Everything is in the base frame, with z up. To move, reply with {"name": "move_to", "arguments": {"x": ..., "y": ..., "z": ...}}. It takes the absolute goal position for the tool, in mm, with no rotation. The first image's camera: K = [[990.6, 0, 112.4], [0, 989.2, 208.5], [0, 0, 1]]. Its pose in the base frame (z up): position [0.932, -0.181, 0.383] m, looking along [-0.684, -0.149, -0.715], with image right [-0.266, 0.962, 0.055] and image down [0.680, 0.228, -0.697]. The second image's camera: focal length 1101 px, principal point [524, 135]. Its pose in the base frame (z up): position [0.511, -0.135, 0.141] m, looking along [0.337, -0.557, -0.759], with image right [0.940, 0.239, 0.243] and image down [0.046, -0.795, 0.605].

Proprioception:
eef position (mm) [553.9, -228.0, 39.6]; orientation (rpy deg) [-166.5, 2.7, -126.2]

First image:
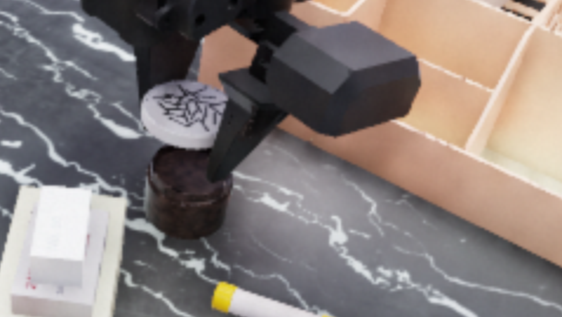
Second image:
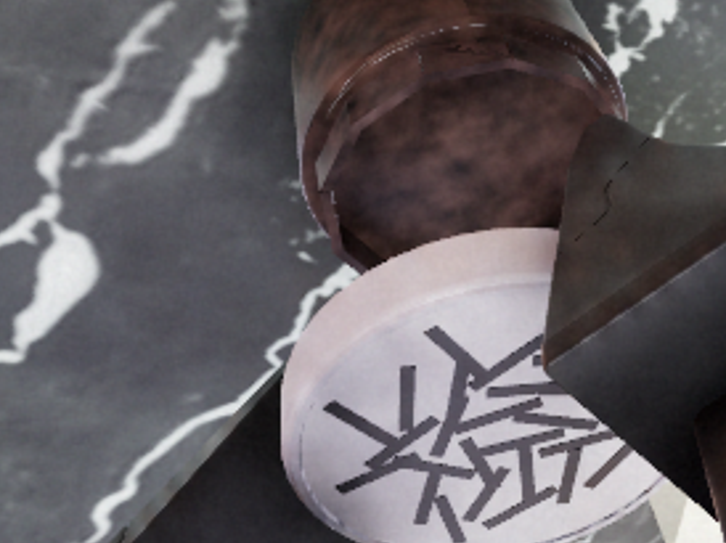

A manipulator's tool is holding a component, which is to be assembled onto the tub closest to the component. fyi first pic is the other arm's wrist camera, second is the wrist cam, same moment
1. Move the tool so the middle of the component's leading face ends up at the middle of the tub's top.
{"name": "move_to", "arguments": {"x": 557.2, "y": -222.6, "z": 12.3}}
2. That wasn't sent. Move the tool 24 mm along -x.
{"name": "move_to", "arguments": {"x": 529.9, "y": -228.0, "z": 39.6}}
